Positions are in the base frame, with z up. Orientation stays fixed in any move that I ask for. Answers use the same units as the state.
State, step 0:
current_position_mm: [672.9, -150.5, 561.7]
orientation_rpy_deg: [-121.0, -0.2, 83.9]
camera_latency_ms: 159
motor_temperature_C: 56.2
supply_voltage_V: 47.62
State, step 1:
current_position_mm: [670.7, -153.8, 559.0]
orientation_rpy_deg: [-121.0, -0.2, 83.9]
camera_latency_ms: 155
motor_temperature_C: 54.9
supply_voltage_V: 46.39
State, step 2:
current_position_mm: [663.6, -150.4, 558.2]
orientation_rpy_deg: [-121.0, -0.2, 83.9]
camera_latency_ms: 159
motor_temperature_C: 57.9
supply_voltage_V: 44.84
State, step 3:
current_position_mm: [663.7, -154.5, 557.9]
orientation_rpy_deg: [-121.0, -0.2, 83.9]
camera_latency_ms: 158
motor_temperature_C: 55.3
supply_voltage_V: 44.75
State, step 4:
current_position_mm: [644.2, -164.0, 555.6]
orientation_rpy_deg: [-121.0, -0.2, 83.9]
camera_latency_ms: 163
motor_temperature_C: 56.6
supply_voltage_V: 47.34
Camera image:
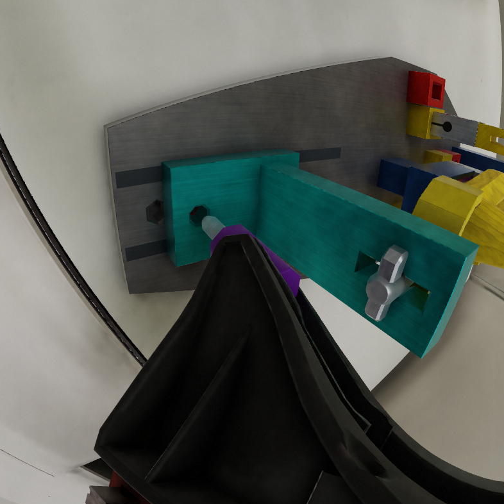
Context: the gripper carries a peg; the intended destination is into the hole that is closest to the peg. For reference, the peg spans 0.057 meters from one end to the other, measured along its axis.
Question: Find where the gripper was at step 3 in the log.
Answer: [663.7, -154.5, 557.9]
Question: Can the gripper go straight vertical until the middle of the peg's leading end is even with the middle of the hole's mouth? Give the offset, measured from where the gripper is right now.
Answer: [0.0, 0.0, -12.3]
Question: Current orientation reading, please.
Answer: [-121.0, -0.2, 83.9]
